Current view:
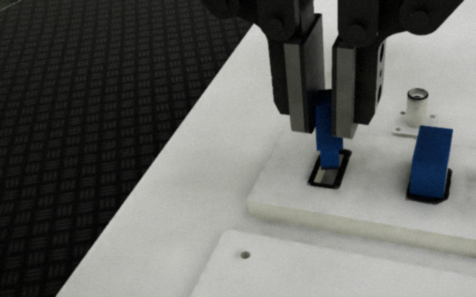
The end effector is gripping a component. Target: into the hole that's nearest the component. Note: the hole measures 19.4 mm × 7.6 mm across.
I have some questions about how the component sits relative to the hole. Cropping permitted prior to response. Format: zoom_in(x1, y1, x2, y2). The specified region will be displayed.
zoom_in(250, 90, 390, 230)
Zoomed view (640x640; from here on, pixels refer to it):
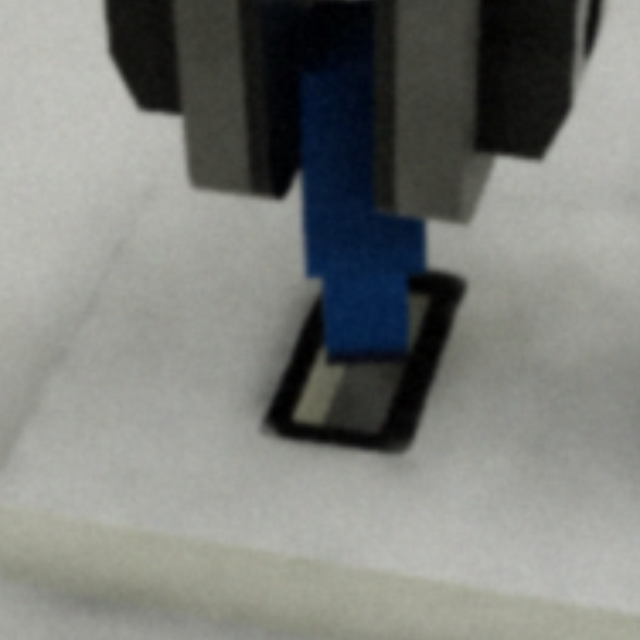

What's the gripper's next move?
Roll the component 17° clockwise, as seen from its tail end. Move the component 0.5 mm towards the camera. Then guide it straight in.

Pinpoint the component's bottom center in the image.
(361, 290)

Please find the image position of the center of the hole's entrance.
(363, 353)

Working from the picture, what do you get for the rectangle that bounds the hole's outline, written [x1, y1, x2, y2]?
[287, 276, 435, 434]

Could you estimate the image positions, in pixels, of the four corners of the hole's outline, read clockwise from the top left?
(347, 276), (435, 289), (380, 434), (287, 420)

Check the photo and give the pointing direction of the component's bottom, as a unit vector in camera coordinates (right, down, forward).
[0.11, 0.77, 0.63]

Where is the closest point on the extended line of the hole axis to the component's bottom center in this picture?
(362, 294)

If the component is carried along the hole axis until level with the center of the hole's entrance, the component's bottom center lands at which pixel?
(362, 349)
